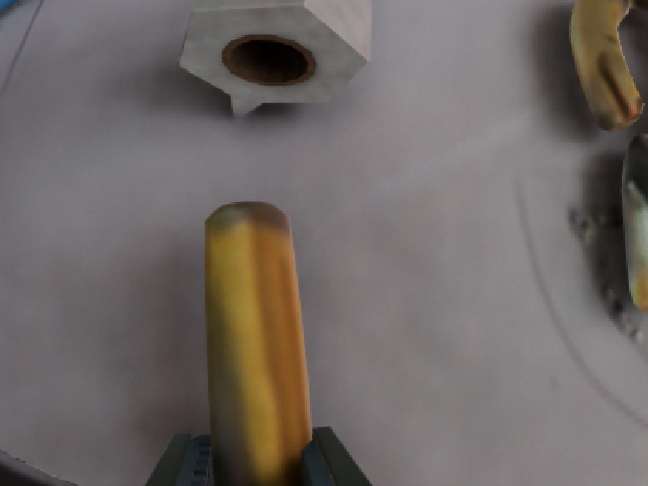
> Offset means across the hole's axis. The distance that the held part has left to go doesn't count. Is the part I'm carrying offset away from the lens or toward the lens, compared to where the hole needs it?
It's offset toward the lens.
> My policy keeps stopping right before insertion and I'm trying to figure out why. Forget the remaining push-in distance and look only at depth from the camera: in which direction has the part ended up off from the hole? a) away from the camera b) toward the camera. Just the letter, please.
b
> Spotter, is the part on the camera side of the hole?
Yes
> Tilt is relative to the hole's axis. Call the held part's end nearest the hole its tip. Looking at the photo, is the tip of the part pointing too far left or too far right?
It's pointing too far left.
